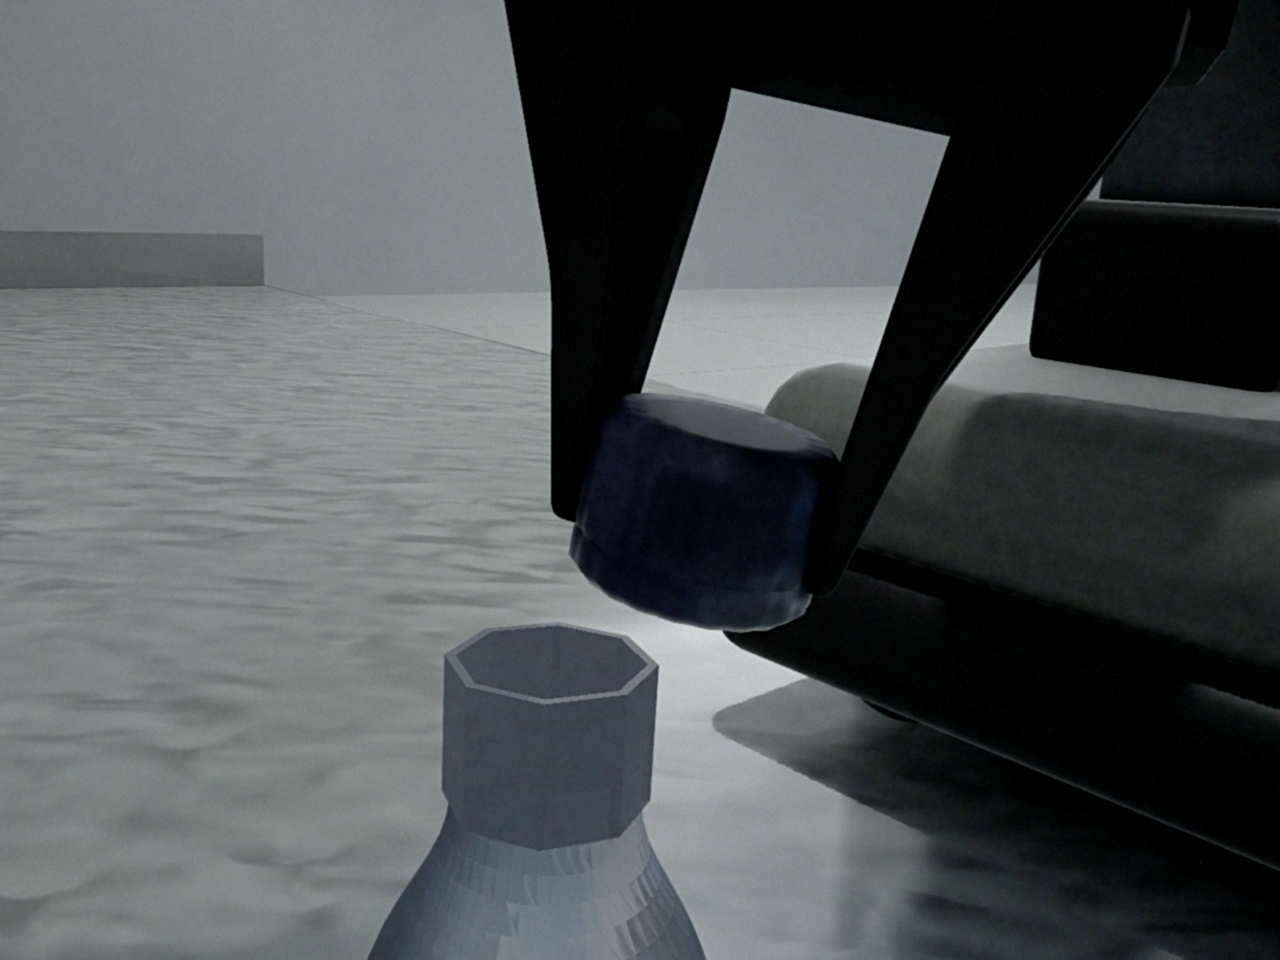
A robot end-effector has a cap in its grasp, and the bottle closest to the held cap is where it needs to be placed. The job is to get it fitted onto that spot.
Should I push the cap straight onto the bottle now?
Not yet. Tilt the cap's tail end 9° left, pivoting on its lower end. Shift the cap 18.1 mm left and 5.5 mm to the near side. Then push it straight on.
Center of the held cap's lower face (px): (685, 586)
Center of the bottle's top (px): (551, 659)
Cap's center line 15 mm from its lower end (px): (710, 485)
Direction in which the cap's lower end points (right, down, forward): [-0.22, 0.94, 0.25]
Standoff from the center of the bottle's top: 9.9 mm
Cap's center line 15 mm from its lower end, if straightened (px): (692, 483)
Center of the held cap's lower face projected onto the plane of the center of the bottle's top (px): (681, 651)
